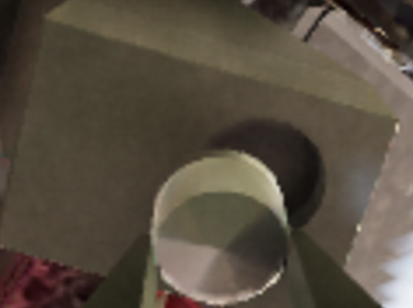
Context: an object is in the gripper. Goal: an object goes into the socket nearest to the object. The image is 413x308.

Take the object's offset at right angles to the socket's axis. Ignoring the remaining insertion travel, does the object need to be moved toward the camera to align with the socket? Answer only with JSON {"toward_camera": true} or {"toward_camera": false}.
{"toward_camera": false}
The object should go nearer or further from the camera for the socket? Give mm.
Further, 4.7 mm.
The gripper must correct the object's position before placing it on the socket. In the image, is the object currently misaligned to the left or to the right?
To the left
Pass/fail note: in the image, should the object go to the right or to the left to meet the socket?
To the right
